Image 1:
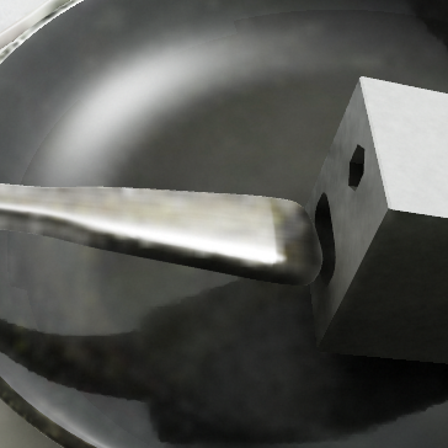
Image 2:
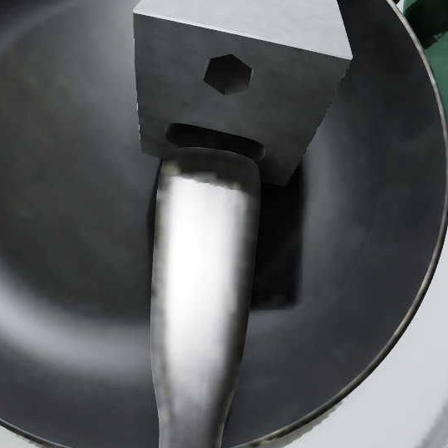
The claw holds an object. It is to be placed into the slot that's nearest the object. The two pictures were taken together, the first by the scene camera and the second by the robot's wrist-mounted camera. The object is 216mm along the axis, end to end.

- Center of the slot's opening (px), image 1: (324, 238)
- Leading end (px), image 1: (318, 244)
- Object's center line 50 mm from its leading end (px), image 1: (97, 219)
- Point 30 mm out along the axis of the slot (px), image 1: (194, 220)
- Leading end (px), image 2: (212, 152)
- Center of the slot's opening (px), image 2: (214, 144)
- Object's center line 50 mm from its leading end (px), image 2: (195, 367)
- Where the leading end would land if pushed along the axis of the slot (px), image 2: (213, 149)
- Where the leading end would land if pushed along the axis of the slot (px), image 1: (321, 245)
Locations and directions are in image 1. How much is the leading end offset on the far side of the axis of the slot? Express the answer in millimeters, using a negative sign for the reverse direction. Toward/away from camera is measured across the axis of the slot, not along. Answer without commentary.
1.6
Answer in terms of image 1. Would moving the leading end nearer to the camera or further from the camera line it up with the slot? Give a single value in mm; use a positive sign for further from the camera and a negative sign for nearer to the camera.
-1.6
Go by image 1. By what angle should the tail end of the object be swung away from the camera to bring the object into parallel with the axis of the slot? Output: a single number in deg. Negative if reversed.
9.4
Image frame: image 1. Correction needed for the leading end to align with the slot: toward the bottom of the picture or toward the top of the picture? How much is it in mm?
Up, 1.7 mm
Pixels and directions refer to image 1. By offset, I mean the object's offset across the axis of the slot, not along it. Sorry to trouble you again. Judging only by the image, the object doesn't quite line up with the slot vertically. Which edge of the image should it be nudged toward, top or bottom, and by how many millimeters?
Top, 1.7 mm
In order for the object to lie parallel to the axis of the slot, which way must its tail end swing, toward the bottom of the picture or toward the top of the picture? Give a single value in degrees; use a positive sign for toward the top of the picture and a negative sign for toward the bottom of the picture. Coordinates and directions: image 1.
0.9
